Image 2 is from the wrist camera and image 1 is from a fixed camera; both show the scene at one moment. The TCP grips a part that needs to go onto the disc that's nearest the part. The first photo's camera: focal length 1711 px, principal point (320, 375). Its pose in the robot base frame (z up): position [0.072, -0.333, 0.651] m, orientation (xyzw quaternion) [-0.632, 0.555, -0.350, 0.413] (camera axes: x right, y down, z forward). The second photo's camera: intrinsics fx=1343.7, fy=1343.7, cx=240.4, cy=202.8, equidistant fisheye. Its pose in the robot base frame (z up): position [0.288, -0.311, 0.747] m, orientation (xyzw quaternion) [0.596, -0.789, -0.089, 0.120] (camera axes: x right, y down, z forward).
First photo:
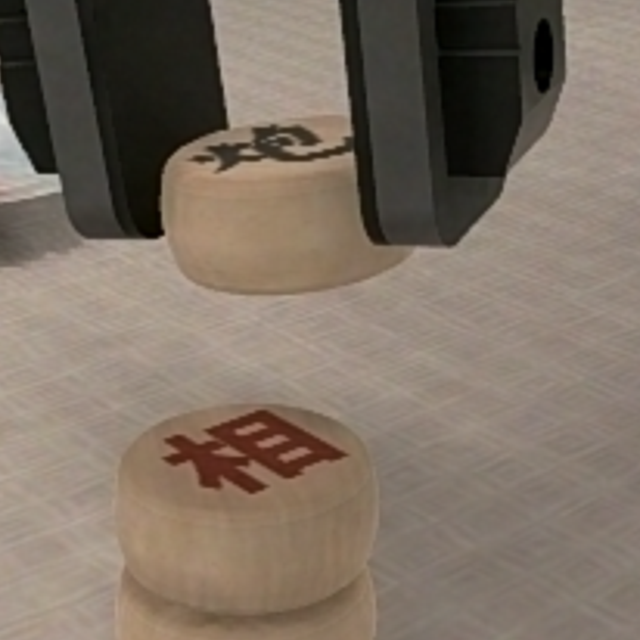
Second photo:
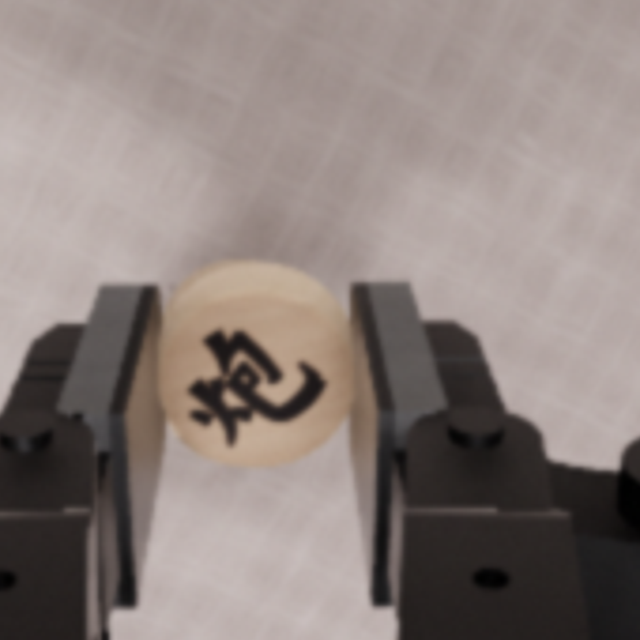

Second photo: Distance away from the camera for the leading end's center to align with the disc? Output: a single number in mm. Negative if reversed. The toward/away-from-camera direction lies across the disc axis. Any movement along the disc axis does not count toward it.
+13
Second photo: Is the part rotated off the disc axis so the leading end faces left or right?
right
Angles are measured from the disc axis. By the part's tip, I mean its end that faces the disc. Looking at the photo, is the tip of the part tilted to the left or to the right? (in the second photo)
To the right.
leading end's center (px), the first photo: (300, 256)
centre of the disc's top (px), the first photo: (244, 451)
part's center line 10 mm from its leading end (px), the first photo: (287, 154)
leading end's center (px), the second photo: (257, 347)
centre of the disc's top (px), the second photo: (246, 395)
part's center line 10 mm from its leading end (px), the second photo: (257, 381)
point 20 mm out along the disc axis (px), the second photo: (260, 462)
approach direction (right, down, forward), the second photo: [-0.08, -0.28, 0.96]
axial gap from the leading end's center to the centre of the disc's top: 14 mm
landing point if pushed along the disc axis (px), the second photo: (247, 305)
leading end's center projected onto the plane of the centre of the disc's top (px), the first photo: (303, 394)
